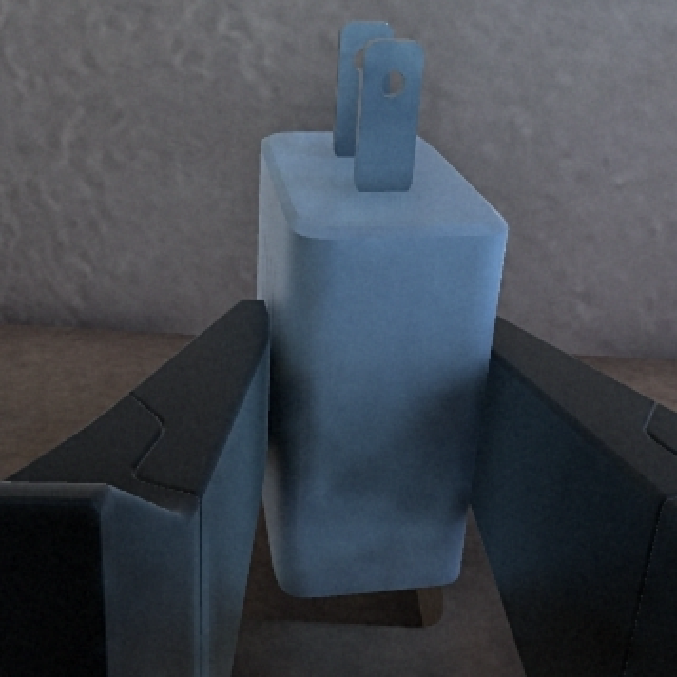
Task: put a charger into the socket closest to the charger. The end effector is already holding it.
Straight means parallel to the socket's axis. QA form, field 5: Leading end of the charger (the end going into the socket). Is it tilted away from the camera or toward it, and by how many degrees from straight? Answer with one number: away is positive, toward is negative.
3°
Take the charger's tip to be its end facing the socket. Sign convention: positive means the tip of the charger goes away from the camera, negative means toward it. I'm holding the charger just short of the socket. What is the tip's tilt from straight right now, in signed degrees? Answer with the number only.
3
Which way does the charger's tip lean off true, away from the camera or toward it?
Away
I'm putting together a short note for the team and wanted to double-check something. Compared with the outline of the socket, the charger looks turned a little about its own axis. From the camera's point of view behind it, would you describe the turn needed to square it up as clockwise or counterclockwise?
Clockwise
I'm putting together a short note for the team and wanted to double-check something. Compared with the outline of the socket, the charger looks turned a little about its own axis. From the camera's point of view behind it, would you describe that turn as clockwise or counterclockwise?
Counterclockwise
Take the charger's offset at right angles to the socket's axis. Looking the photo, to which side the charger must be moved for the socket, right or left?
Left
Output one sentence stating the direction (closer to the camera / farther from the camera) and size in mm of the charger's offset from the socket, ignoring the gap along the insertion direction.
The charger is 1.5 mm farther from the camera.
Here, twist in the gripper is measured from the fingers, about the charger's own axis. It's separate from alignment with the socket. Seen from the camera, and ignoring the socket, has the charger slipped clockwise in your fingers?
No
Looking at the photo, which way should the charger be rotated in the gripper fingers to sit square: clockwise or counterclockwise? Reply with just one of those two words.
clockwise
